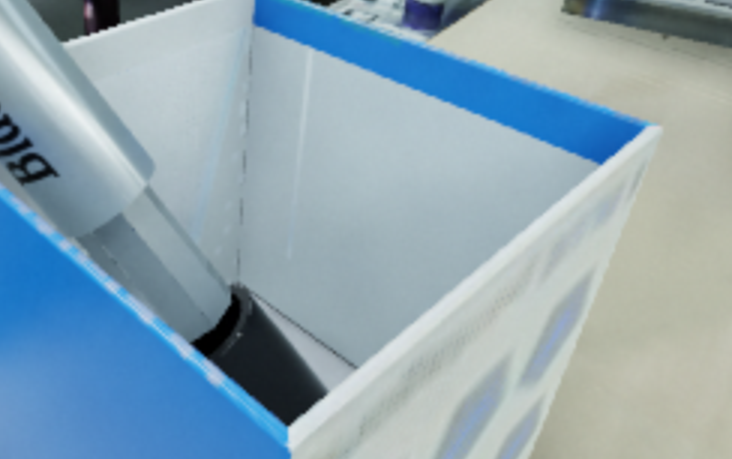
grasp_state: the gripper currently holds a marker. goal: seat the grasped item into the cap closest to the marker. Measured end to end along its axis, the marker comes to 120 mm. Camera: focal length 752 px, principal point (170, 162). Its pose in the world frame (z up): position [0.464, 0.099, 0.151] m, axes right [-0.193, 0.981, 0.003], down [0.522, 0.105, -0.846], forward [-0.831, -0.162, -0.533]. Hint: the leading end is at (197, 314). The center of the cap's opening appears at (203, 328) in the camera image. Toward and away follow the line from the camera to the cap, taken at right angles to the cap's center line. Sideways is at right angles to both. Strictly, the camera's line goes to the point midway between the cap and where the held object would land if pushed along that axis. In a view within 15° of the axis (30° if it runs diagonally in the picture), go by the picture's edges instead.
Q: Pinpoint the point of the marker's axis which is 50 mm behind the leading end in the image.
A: (28, 111)
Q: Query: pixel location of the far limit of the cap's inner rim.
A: (188, 311)
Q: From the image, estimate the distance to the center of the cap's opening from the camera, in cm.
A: 14.6 cm
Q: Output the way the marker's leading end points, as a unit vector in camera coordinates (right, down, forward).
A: [0.58, 0.75, 0.31]
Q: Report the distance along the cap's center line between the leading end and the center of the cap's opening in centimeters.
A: 0.2 cm
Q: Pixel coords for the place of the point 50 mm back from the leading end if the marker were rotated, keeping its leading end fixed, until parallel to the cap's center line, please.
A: (22, 116)
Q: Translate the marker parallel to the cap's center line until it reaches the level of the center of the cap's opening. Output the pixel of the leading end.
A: (204, 322)
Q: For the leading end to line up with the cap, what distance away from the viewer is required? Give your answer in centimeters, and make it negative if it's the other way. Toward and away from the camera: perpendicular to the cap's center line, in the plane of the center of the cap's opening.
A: -0.1
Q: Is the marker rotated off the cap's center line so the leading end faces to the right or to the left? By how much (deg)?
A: left, 1.5 degrees
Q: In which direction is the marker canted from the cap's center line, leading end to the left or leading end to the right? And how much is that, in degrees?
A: left, 1.5 degrees
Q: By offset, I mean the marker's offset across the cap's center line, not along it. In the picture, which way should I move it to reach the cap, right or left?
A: left
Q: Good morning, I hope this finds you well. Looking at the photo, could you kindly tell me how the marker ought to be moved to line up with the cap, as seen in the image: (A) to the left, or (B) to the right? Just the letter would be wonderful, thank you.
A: A
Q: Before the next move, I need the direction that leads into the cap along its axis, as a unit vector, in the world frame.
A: [0.00, 0.61, -0.79]
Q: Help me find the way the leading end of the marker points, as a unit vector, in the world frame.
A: [0.02, 0.60, -0.80]
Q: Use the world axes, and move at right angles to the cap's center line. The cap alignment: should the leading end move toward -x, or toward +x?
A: +x
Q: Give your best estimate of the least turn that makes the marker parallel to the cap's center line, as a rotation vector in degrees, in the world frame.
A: [1, 1, 1]
